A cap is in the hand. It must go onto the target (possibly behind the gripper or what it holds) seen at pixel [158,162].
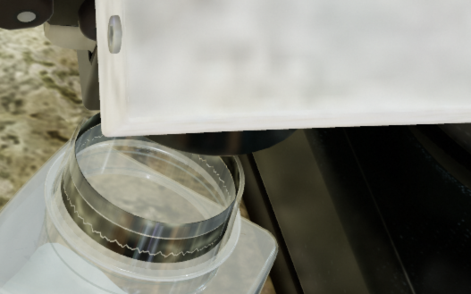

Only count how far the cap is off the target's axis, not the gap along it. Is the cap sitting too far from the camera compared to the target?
No

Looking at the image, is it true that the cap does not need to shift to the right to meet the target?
Yes

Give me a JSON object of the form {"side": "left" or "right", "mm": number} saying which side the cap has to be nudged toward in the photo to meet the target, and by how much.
{"side": "left", "mm": 4.6}

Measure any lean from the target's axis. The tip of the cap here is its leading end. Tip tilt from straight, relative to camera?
2° away from the camera.

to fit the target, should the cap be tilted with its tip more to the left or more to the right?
left
